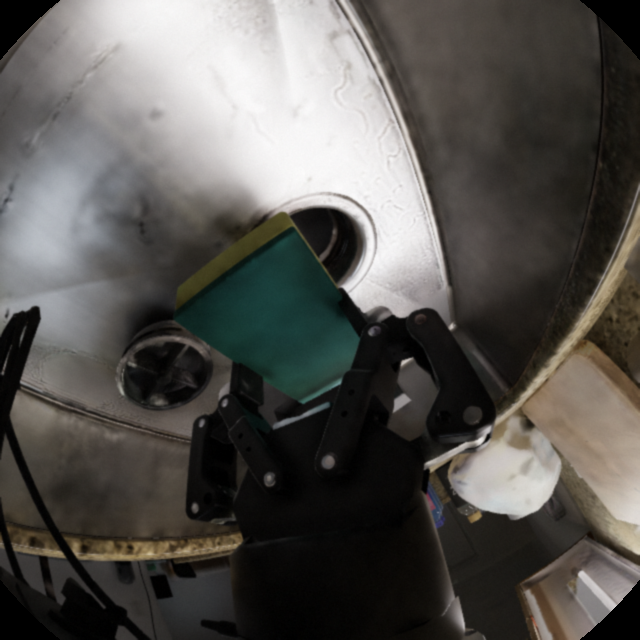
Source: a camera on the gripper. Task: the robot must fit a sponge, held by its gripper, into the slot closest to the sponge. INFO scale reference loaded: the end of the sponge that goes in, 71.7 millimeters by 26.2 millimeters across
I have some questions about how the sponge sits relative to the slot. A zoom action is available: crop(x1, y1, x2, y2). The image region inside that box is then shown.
crop(150, 200, 470, 520)
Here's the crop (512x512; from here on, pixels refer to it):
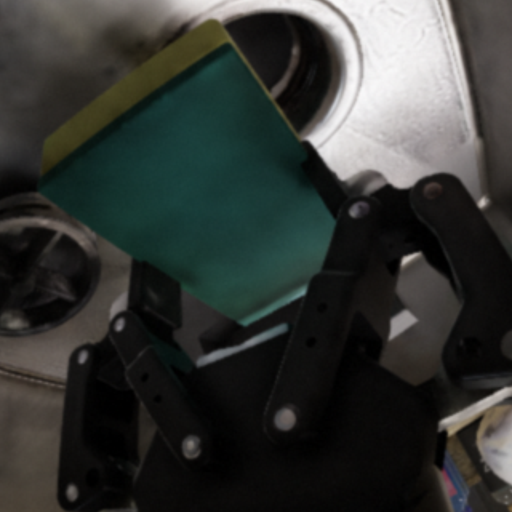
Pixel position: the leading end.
(299, 272)
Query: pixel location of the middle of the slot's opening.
(258, 322)
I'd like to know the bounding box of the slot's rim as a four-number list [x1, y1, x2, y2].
[197, 262, 328, 378]
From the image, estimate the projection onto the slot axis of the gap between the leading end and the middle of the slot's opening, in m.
0.0064 m
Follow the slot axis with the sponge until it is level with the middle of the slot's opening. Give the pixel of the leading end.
(304, 276)
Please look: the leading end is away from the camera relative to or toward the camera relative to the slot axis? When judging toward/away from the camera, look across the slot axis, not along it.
Toward
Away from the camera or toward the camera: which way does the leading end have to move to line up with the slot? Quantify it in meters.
Away, 0.0111 m
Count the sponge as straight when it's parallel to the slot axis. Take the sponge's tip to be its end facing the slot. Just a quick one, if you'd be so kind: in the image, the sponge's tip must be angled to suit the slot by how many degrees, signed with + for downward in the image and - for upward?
-5.5°
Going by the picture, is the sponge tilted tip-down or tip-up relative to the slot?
tip-down
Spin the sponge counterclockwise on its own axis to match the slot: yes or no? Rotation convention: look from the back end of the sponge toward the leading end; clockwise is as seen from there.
Yes
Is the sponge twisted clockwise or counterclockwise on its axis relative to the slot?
Clockwise
